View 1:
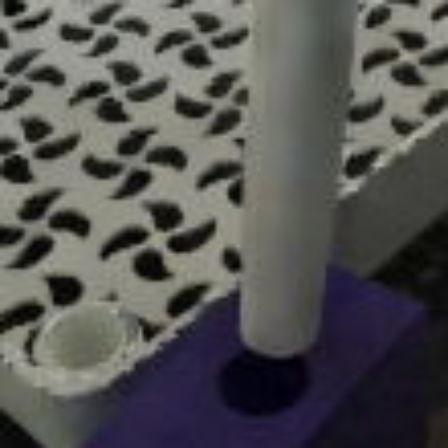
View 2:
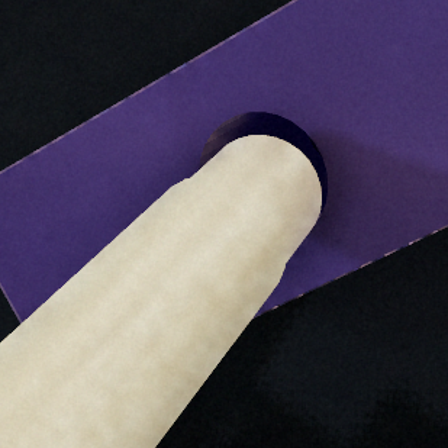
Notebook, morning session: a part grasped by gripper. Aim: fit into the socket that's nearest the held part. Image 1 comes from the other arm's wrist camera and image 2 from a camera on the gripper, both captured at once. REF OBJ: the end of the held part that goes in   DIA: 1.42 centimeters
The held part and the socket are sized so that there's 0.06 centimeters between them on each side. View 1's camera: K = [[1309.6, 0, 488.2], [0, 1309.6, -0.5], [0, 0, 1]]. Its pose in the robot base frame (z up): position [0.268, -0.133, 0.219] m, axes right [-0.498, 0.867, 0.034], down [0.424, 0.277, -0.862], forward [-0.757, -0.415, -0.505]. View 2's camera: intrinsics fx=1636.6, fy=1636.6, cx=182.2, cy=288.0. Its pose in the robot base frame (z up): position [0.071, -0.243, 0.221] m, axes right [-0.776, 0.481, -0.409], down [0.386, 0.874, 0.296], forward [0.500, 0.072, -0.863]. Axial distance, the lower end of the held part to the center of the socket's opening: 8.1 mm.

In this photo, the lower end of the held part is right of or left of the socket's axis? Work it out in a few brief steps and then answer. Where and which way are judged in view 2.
Leading end at (265, 190), socket at (262, 179)
Gap along the axis ≈ 8.1 mm
Pushed straight in, it lands at (292, 172)
Its miss has a component of 30.0 px right
Scale that way ≈ 8.47 px/mm
Offset = 30.0 / 8.47 = 3.5 mm
Final answer: Right
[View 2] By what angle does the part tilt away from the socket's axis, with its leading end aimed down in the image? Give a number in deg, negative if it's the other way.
-3
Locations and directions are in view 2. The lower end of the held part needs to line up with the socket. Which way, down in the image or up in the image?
Down
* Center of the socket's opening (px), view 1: (263, 379)
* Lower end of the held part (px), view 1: (279, 331)
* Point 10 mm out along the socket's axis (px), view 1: (260, 334)
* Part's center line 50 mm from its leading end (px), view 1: (300, 78)
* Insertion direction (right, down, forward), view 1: [-0.03, 0.86, 0.51]
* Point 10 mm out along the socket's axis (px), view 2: (227, 202)
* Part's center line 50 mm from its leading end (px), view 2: (91, 382)
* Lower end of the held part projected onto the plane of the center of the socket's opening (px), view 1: (281, 367)
